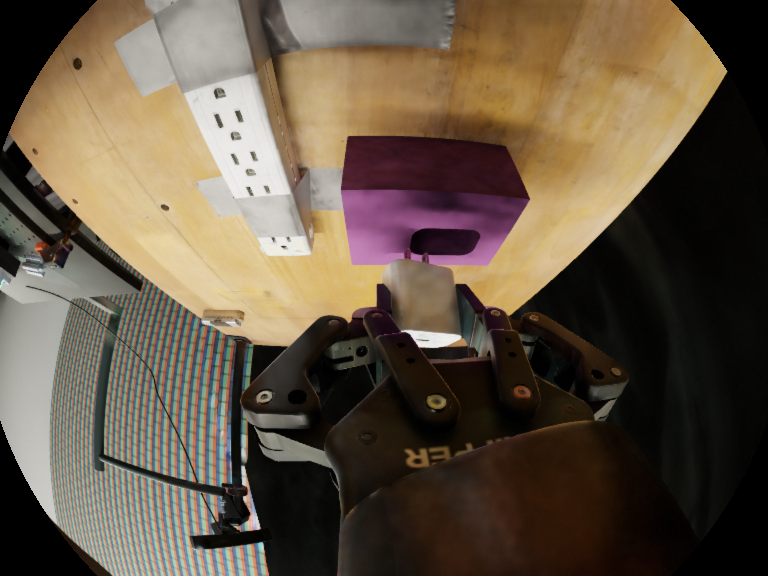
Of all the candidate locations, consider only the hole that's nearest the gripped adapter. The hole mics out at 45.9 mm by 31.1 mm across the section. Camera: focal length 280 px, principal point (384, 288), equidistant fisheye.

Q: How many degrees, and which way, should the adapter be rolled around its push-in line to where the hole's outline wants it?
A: 20° counterclockwise.

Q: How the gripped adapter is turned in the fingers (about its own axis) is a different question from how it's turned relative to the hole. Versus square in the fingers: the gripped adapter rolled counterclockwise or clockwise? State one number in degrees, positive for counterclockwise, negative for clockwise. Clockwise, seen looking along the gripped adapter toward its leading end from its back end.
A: -19

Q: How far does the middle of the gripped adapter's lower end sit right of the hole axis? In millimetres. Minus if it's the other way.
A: -19

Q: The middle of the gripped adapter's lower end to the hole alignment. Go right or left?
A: right

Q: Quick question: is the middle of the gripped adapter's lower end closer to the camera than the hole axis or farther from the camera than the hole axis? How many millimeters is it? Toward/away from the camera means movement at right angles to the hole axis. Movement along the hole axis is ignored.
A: 6 mm closer

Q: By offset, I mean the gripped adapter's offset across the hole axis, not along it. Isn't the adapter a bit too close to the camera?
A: Yes

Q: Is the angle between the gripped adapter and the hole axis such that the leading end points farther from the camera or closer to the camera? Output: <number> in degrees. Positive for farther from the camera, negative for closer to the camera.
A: +1

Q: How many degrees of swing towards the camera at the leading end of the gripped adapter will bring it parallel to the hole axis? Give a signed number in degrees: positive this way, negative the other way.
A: +1
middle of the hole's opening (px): (444, 242)
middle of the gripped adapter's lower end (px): (416, 251)
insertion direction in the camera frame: [-0.02, -0.90, 0.43]
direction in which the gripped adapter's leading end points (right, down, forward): [-0.01, -0.89, 0.45]

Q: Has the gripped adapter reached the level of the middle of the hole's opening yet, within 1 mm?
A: no
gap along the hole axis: 8 mm
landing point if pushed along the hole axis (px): (415, 241)
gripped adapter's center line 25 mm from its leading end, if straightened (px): (418, 287)
